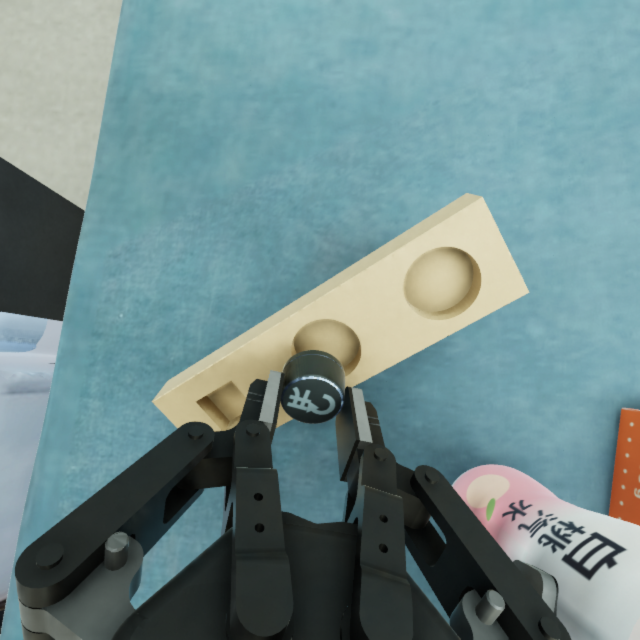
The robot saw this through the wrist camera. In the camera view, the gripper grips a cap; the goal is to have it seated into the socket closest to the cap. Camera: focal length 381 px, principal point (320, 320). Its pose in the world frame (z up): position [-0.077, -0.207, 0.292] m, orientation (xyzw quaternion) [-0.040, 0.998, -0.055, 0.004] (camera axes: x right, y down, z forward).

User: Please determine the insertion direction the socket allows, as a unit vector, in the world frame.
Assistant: [0.00, -0.49, -0.87]
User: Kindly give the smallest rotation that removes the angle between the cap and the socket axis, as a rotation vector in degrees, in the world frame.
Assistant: [7, 2, -1]
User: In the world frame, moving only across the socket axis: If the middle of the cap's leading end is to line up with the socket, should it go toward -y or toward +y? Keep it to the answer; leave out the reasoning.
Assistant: -y
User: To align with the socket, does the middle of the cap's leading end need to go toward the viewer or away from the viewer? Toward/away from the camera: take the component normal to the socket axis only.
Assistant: toward
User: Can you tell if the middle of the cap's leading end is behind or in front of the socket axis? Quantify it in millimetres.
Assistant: behind, 6.3 mm
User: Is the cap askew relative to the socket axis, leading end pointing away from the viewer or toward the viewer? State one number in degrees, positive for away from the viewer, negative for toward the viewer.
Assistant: -7
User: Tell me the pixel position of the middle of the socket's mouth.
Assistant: (326, 351)
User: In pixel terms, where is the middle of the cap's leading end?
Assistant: (313, 375)
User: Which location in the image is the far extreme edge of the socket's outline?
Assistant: (323, 381)
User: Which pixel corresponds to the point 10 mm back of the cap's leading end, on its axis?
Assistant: (312, 388)
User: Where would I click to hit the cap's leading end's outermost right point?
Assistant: (344, 377)
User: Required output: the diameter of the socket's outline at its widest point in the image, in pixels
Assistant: 70 px
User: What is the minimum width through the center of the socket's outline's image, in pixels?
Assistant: 62 px
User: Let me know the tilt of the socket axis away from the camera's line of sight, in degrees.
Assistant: 27°
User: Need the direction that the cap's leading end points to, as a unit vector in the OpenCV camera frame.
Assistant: [0.02, -0.50, 0.86]
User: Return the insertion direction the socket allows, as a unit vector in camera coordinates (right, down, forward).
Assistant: [0.04, -0.38, 0.92]
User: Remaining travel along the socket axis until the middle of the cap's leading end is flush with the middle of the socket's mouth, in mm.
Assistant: 14.2 mm
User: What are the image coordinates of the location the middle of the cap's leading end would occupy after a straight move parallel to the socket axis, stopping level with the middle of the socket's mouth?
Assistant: (315, 361)
